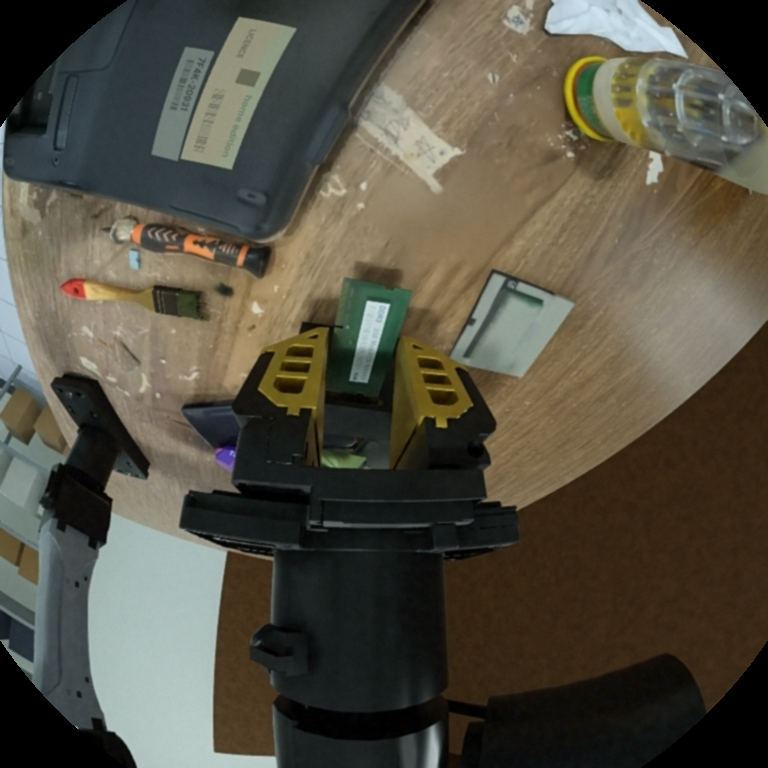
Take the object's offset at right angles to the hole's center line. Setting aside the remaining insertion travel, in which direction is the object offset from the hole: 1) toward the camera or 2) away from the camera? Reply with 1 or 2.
2

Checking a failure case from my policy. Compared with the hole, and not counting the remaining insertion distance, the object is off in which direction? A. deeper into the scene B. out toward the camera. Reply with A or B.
A

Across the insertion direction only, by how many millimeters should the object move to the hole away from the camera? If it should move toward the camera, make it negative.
-1.7 mm

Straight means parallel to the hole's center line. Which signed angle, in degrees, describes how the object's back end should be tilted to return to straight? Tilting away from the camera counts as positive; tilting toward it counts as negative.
-2.0°
